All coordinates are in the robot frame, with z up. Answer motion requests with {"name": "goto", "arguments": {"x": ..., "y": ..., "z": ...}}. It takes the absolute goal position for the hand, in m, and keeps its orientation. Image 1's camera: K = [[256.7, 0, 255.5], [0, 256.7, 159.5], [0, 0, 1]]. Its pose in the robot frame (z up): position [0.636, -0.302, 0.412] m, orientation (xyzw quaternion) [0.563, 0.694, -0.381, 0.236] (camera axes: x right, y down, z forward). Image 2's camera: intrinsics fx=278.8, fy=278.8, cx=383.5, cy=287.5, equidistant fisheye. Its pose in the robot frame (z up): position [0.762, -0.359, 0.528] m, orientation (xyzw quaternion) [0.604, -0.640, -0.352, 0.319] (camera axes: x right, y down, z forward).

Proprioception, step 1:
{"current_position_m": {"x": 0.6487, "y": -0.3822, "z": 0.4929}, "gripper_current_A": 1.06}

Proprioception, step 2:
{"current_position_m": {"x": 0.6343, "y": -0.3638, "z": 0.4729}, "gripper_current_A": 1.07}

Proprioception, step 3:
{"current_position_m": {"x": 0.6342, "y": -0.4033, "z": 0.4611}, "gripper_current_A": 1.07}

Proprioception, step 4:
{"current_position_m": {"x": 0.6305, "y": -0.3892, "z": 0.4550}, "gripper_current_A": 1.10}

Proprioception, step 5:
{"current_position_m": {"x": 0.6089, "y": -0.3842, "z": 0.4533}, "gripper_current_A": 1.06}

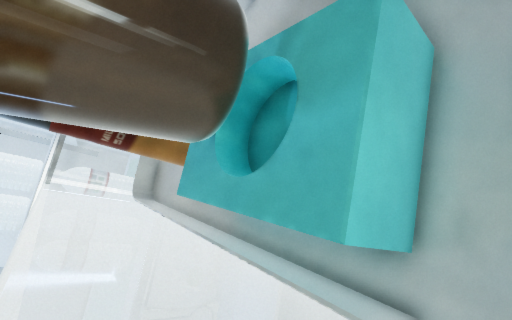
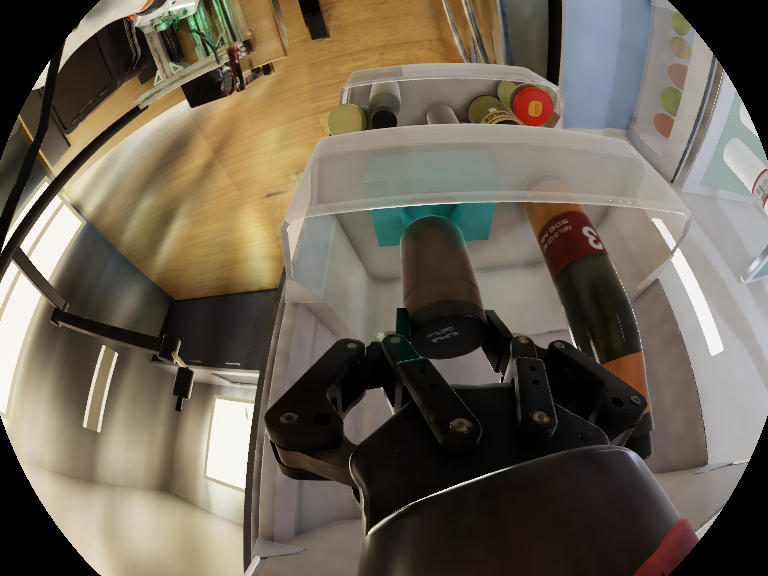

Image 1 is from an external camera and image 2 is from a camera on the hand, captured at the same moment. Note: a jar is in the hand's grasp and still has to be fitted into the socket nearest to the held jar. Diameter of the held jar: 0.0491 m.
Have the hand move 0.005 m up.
{"name": "goto", "arguments": {"x": 0.6089, "y": -0.3842, "z": 0.4583}}

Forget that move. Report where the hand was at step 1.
{"x": 0.6487, "y": -0.3822, "z": 0.4929}

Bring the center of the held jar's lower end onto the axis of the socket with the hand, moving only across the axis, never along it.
{"name": "goto", "arguments": {"x": 0.6159, "y": -0.3866, "z": 0.4533}}

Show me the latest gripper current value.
1.06 A
